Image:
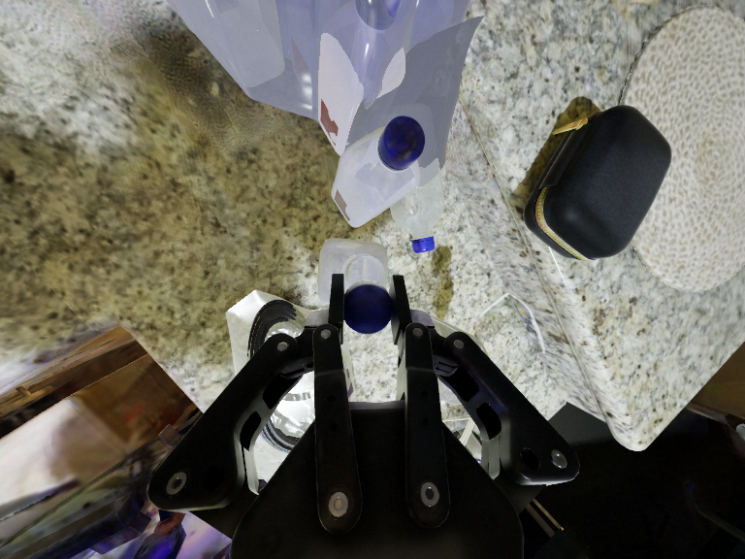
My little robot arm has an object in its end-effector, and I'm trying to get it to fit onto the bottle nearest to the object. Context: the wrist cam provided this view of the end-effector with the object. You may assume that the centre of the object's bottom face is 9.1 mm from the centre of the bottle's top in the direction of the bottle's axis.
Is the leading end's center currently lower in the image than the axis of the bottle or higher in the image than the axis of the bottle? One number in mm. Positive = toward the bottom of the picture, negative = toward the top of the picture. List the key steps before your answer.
Leading end at (366, 302), bottle at (366, 274)
Gap along the axis ≈ 9.1 mm
Pushed straight on, it lands at (363, 300)
Its miss has a component of 25.6 px toward the bottom of the picture
Scale that way ≈ 1.45 px/mm
Offset = 25.6 / 1.45 = 17.7 mm
Answer: 17.7
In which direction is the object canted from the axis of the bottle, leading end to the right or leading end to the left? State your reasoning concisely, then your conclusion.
Leading end at (366, 302)
20 mm back along its center line: (368, 312)
If it were straight, that would be at (374, 308)
The difference has a component of 5.8 px to the left
At about 1.71 px/mm, that's 5.8 / 1.71 = 3.4 mm
Its back end leans asin(3.4 / 20) = 10° that way, so its leading end points to the right
Answer: right
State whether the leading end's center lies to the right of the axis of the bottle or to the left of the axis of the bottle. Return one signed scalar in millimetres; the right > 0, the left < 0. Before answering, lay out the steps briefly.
Leading end at (366, 302), bottle at (366, 274)
Gap along the axis ≈ 9.1 mm
Pushed straight on, it lands at (363, 300)
Its miss has a component of 3.6 px to the left
Scale that way ≈ 1.42 px/mm
Offset = 3.6 / 1.42 = 2.5 mm
Answer: -2.5
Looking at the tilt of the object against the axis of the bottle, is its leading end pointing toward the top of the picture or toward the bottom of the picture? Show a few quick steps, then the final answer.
Leading end at (366, 302)
20 mm back along its center line: (368, 312)
If it were straight, that would be at (374, 308)
The difference has a component of 3.3 px toward the bottom of the picture
At about 1.74 px/mm, that's 3.3 / 1.74 = 1.9 mm
Its back end leans asin(1.9 / 20) = 5° that way, so its leading end points toward the top of the picture
Answer: up
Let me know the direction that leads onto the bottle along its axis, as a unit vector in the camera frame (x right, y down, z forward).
[-0.25, -0.07, 0.97]
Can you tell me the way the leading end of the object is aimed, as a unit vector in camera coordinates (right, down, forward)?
[-0.08, -0.17, 0.98]
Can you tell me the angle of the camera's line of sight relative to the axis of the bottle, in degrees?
13
